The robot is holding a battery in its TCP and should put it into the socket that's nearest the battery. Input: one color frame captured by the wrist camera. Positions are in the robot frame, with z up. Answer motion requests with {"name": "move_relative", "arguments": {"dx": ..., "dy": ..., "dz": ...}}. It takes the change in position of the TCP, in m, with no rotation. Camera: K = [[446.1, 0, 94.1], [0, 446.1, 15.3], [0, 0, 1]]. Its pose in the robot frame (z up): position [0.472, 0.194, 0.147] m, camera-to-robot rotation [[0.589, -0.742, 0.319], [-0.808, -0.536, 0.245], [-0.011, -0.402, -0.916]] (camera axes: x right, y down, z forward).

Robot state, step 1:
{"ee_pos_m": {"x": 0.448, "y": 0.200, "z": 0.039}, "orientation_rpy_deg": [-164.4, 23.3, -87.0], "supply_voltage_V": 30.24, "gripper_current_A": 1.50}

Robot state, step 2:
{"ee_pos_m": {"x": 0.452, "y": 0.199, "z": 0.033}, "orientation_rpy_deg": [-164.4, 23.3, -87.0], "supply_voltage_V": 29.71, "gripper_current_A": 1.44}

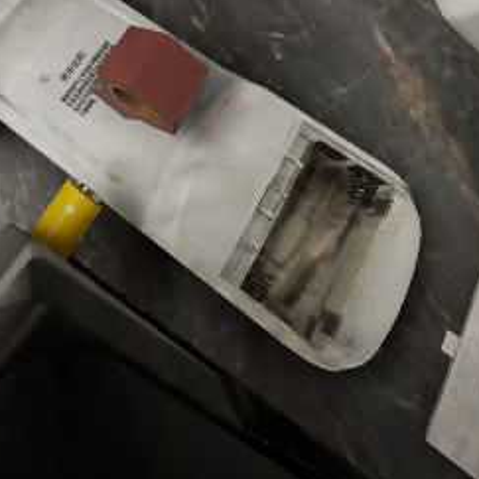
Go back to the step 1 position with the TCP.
{"name": "move_relative", "arguments": {"dx": -0.004, "dy": 0.001, "dz": 0.006}}
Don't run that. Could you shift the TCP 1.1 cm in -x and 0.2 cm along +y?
{"name": "move_relative", "arguments": {"dx": -0.011, "dy": 0.002, "dz": 0.000}}
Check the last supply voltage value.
29.71 V
